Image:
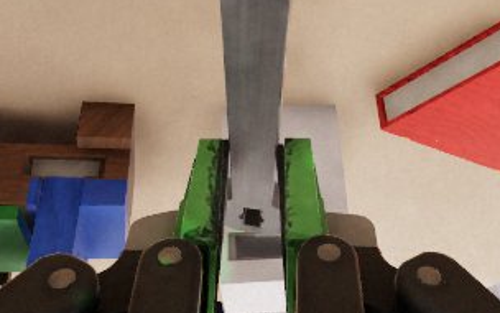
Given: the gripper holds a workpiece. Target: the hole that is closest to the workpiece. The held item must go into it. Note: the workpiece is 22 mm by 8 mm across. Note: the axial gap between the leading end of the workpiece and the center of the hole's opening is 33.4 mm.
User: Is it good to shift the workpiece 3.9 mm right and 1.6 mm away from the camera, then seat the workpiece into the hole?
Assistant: No. Roll the workpiece 12° counterclockwise, as seen from its tail end. Then make that move, and push it straight in.
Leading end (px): (253, 221)
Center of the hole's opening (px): (263, 244)
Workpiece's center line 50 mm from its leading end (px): (254, 164)
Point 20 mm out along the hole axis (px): (264, 228)
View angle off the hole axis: 16°
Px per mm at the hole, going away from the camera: 2.6
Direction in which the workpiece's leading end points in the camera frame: [-0.07, 0.59, 0.81]
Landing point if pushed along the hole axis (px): (254, 249)
